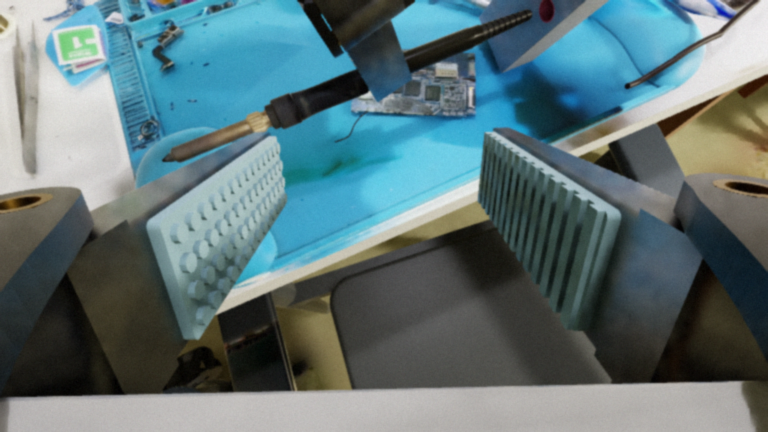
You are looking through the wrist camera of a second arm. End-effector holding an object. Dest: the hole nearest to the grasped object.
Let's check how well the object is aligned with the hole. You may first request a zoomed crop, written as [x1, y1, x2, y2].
[470, 0, 570, 100]
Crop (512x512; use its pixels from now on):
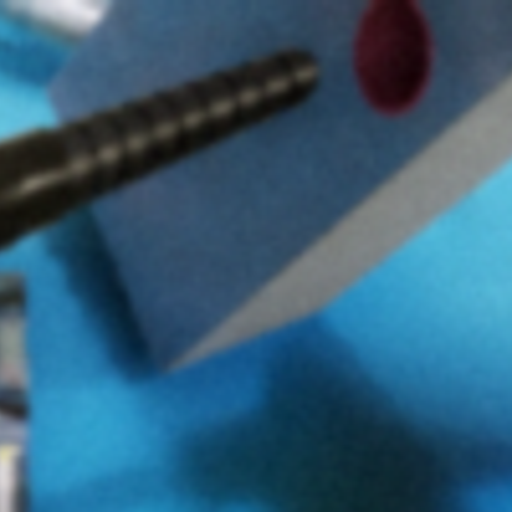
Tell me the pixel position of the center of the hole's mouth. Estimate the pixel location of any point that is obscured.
[392, 55]
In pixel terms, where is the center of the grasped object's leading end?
[305, 72]
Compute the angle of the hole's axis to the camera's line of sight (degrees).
50.1
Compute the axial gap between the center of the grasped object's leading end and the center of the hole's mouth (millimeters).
6.4
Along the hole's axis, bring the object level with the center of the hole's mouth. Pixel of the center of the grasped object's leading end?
[349, 55]
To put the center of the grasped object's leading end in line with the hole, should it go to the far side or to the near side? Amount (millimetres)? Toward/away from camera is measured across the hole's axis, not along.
6.9 mm to the near side
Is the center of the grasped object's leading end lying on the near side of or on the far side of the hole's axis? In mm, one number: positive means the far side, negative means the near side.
6.9
